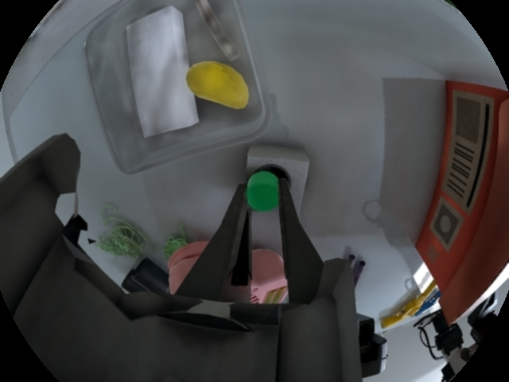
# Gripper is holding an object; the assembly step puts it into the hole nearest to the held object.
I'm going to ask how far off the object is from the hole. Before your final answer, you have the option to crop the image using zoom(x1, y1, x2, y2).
zoom(220, 140, 320, 240)
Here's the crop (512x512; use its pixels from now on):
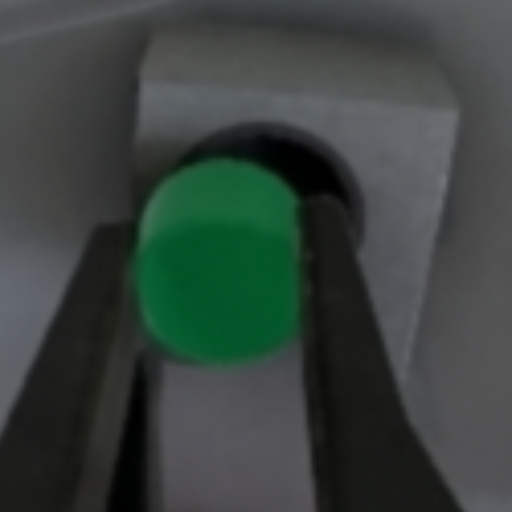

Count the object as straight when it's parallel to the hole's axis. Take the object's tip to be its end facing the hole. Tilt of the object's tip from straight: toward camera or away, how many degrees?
Toward, 7°

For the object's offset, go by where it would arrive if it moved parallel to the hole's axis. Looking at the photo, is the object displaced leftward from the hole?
Yes

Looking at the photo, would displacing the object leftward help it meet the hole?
No

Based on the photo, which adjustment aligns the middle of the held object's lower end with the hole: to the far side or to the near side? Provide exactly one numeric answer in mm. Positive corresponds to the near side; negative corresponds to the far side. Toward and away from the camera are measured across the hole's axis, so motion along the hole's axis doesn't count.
0
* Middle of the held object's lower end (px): (225, 235)
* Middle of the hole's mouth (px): (262, 223)
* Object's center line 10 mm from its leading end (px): (221, 284)
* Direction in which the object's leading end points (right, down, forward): [0.09, -0.59, 0.81]
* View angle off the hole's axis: 27°
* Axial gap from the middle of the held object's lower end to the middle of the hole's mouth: 4 mm
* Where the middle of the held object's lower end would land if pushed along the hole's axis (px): (226, 221)
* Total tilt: 7°
